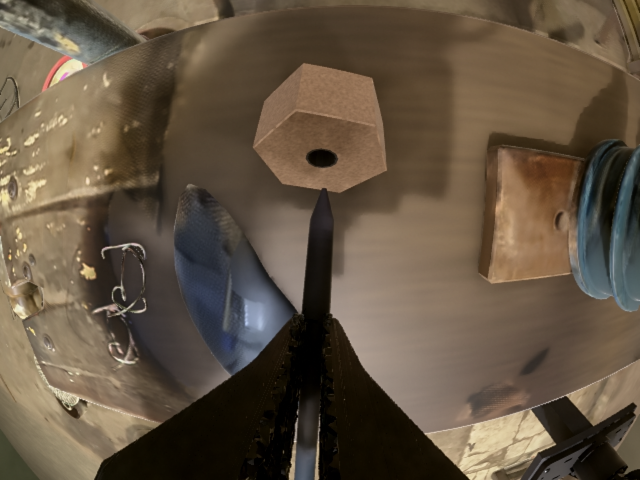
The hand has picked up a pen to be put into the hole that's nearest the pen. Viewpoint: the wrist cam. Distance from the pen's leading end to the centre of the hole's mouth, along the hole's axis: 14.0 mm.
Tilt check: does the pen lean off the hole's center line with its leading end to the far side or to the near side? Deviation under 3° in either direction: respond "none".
near side
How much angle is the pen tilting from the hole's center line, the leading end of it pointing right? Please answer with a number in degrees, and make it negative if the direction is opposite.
0
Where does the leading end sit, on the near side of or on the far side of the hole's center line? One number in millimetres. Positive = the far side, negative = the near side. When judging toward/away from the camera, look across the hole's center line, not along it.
0.2
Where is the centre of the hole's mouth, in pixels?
(321, 158)
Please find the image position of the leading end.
(324, 188)
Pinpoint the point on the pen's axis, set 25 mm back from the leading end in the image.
(319, 254)
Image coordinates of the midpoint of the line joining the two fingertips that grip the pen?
(314, 328)
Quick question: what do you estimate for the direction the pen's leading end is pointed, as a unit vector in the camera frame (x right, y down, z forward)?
[0.07, -0.97, 0.24]
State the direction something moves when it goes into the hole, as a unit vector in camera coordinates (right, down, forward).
[0.06, -0.93, 0.36]
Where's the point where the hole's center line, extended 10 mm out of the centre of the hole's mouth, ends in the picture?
(320, 179)
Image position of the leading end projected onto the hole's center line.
(319, 188)
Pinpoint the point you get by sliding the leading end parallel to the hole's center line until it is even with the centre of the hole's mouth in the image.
(326, 159)
